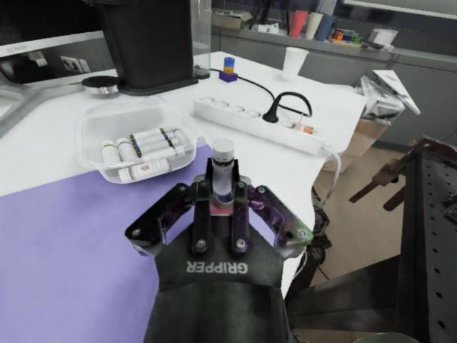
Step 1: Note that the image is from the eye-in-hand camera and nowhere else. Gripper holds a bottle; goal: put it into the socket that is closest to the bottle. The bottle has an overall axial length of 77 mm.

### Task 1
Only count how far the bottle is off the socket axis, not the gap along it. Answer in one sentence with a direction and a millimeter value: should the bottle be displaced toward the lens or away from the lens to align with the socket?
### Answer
It should be displaced 11.6 mm away from the lens.
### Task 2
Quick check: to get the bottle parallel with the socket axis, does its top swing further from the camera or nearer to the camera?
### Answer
further
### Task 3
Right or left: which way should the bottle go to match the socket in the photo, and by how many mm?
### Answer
Right, 5.9 mm
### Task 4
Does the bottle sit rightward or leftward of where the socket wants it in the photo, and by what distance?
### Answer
Leftward, 5.9 mm
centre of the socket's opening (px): (225, 194)
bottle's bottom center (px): (222, 189)
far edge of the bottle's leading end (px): (223, 182)
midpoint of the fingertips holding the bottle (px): (222, 165)
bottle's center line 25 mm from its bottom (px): (222, 177)
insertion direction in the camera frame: [-0.10, 0.68, 0.73]
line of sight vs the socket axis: 35°
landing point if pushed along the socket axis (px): (220, 200)
